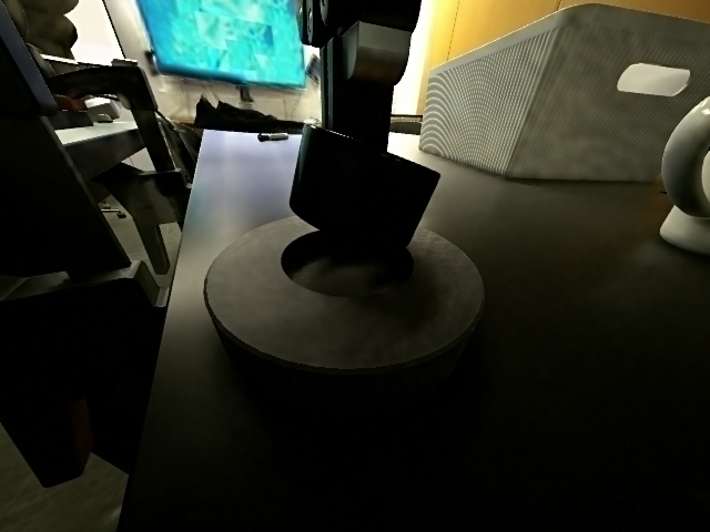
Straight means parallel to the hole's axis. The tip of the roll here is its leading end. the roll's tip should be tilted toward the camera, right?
no
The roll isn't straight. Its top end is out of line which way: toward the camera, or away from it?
away
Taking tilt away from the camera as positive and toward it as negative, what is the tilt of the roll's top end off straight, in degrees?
+5.7°
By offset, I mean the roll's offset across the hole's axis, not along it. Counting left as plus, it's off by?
-0.7 mm
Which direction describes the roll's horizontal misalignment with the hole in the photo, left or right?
Right
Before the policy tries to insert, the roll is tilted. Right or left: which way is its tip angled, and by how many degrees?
Left, 15.4 degrees
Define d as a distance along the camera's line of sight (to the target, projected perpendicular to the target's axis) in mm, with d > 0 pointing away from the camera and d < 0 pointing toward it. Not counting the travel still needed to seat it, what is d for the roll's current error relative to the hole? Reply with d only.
9.9
